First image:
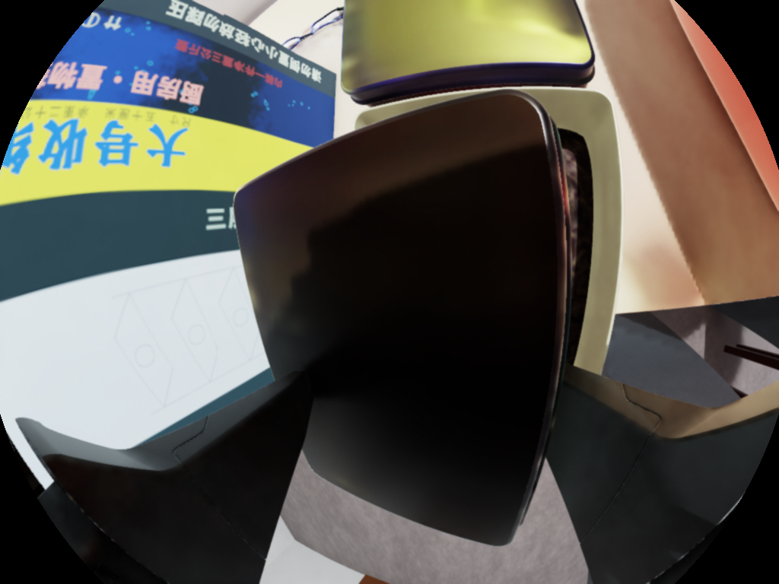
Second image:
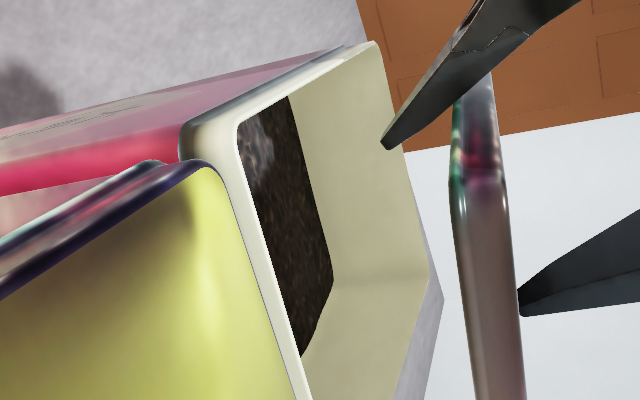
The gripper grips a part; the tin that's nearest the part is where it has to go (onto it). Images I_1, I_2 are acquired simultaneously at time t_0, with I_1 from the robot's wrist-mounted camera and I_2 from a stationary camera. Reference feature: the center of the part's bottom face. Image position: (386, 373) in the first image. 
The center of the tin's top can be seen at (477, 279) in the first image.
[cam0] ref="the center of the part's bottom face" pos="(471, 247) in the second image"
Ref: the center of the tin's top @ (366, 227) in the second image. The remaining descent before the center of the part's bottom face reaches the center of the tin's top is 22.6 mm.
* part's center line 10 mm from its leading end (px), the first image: (365, 391)
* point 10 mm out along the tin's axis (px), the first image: (470, 285)
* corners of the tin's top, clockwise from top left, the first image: (351, 111), (612, 89), (573, 453), (362, 407)
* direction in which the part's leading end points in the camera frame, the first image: [0.53, -0.28, 0.80]
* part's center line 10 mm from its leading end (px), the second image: (505, 244)
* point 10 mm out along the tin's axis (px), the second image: (402, 223)
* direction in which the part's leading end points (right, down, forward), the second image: [-0.96, 0.10, 0.26]
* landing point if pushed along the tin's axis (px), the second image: (399, 255)
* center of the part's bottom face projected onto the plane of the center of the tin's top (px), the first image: (416, 344)
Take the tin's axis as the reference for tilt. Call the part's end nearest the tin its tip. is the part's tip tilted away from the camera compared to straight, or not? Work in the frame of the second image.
no
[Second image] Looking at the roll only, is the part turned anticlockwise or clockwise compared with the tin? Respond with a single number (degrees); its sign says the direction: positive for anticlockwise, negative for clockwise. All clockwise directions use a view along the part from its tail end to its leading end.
5
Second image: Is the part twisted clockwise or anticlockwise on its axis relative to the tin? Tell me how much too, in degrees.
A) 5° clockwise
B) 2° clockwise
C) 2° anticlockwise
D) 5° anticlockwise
D
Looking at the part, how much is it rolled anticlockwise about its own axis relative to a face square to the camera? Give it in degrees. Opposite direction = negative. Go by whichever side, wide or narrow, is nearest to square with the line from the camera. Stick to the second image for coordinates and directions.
29
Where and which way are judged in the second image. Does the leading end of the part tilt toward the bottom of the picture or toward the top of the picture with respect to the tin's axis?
up
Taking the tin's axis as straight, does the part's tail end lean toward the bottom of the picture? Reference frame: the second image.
yes
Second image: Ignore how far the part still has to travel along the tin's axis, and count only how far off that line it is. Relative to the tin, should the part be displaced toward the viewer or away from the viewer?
Toward the viewer
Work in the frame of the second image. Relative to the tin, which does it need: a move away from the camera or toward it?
toward
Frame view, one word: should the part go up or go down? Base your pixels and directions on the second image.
up
